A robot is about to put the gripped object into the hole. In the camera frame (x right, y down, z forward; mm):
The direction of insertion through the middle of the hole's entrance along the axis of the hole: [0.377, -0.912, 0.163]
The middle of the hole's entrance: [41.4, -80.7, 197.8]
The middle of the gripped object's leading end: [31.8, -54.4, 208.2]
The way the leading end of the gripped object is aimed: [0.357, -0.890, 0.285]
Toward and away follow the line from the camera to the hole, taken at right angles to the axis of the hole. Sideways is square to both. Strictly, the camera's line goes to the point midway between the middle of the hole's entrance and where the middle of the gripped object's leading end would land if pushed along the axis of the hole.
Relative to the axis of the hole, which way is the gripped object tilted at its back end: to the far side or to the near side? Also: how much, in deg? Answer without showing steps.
near side, 7 degrees
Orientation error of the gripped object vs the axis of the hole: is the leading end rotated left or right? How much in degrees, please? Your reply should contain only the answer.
left, 1 degree
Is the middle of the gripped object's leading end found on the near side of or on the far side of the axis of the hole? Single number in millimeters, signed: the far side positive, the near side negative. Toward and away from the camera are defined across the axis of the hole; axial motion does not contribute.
14.8
